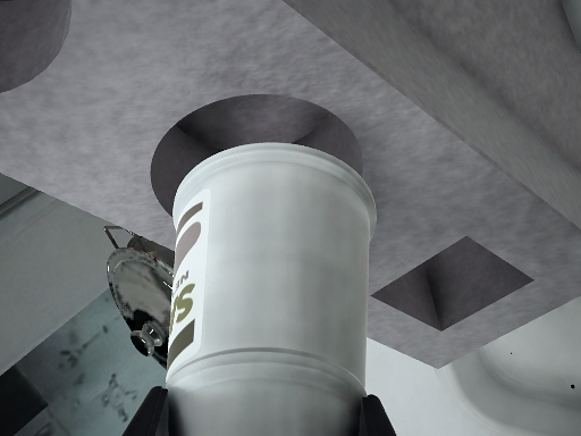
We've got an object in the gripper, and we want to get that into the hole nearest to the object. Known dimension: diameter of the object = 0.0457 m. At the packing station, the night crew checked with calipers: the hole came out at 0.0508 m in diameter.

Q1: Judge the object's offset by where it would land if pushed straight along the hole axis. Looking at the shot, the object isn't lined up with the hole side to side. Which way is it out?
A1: Right

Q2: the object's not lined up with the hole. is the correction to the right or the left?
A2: to the left

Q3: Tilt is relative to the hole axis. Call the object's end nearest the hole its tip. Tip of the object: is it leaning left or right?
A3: Right.

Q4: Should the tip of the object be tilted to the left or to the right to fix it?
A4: The tip should be tilted to the left.

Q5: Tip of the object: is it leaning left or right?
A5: Right.
